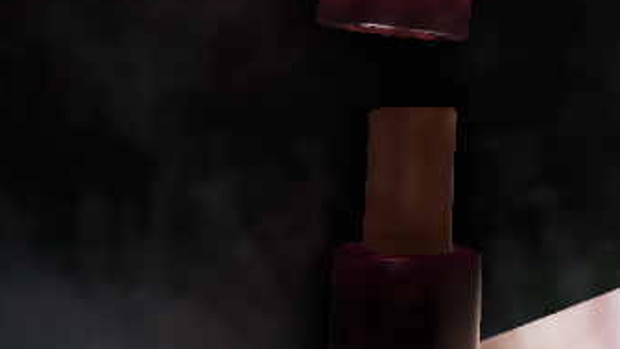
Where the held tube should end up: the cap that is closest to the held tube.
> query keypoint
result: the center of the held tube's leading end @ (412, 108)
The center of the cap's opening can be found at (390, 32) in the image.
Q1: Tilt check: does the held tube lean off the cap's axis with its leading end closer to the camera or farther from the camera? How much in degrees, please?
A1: farther, 5°

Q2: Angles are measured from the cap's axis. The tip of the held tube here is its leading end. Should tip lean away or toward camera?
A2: toward

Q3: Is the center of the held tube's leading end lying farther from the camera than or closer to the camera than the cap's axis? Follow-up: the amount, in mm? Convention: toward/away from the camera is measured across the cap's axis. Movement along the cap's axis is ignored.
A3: Unclear from this view: somewhere between 5.0 mm closer and 9.0 mm farther. I'd look again from closer, or from another side.

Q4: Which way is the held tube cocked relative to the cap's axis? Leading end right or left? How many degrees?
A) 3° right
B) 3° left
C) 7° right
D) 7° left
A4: D

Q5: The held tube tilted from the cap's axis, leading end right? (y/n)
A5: no
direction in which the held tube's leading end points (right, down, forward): [0.00, -0.96, -0.27]
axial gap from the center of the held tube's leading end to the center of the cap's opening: 8.9 mm
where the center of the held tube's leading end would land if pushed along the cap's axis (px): (423, 37)
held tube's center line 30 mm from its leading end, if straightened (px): (380, 313)
